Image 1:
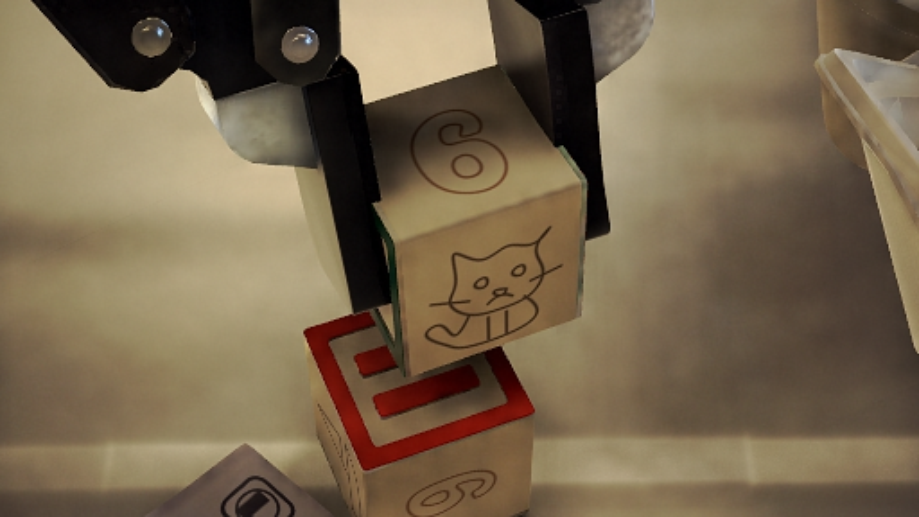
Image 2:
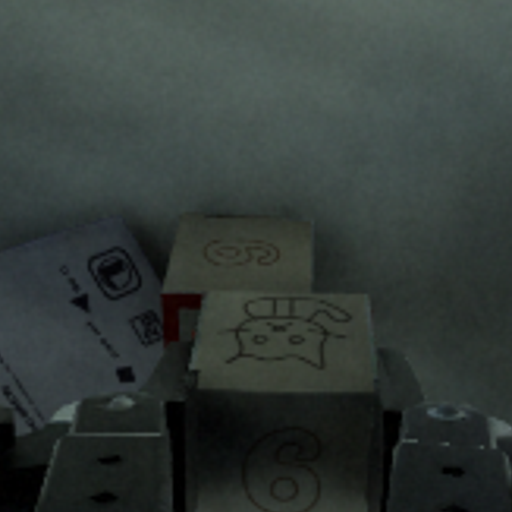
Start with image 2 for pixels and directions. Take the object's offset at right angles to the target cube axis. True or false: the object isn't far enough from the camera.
True
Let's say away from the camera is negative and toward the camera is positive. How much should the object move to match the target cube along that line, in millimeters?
-7.5 mm
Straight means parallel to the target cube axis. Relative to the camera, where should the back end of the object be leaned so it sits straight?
Away from the camera
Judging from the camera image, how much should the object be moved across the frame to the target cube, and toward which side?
9.5 mm toward the left
